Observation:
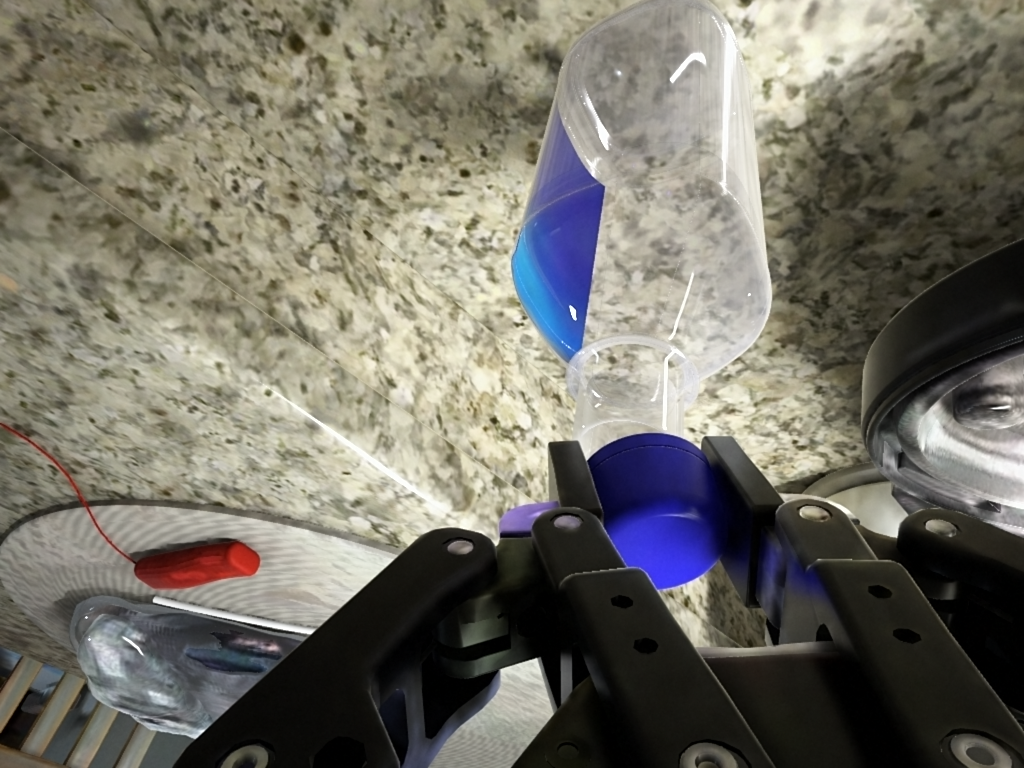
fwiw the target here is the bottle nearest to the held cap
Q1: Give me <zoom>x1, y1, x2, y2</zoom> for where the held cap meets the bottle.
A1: <zoom>550, 380, 780, 610</zoom>
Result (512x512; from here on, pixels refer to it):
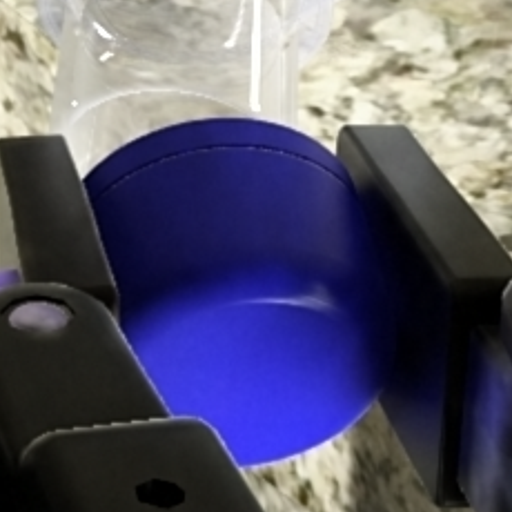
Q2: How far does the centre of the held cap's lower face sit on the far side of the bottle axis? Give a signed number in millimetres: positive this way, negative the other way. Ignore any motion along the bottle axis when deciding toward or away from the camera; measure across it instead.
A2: 2.6
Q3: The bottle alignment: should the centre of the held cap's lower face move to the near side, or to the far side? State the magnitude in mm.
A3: 2.6 mm to the near side
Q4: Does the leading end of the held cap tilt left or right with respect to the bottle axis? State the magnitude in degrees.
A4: 12° left
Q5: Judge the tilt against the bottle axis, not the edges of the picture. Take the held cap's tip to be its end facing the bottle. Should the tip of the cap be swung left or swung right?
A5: It should be swung right.
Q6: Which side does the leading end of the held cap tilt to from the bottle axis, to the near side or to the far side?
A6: far side
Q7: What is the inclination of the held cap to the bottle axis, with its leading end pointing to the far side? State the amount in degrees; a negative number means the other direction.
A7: 10
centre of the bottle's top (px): [169, 158]
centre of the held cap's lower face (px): [207, 227]
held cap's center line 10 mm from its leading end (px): [225, 303]
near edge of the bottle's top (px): [174, 78]
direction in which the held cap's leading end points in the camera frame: [-0.03, -0.61, 0.79]
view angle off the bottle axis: 53°
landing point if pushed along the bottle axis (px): [210, 177]
